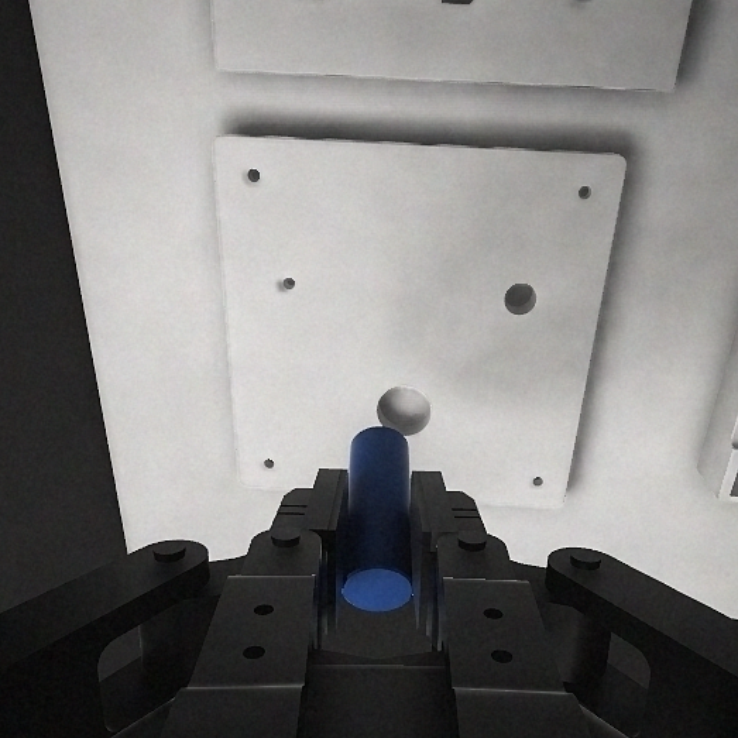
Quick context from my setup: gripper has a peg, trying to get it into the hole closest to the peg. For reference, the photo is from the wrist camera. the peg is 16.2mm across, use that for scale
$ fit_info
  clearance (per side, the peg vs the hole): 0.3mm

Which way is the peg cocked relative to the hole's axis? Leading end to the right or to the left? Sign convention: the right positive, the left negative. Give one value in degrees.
-6

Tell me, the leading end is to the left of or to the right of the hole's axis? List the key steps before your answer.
Leading end at [379, 448], hole at [404, 411]
Gap along the axis ≈ 29.5 mm
Pushed straight in, it lands at [387, 405]
Its miss has a component of 17.4 px to the left
Scale that way ≈ 3.15 px/mm
Offset = 17.4 / 3.15 = 5.5 mm
Answer: left

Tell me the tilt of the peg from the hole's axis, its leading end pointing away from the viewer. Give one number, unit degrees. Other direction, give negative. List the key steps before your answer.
If it were straight, the peg would be seen about 28° from end-on
It's seen about 40° from end-on
Its tail end leans 40 - 28 = 12° away from the viewer, so its leading end points toward the viewer
Answer: -12

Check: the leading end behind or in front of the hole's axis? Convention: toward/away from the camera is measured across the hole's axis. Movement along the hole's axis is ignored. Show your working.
Leading end at [379, 448], hole at [404, 411]
Gap along the axis ≈ 29.5 mm
Pushed straight in, it lands at [387, 405]
Its miss has a component of 3.2 px toward the viewer
Scale that way ≈ 2.88 px/mm
Offset = 3.2 / 2.88 = 1.1 mm
Answer: in front

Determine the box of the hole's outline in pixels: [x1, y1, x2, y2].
[377, 386, 431, 435]

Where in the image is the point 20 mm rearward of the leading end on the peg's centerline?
[378, 498]

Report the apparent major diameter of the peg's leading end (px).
58

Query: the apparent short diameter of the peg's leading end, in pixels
44

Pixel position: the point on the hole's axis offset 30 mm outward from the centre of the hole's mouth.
[398, 455]

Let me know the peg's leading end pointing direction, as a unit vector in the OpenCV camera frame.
[-0.01, -0.65, 0.76]
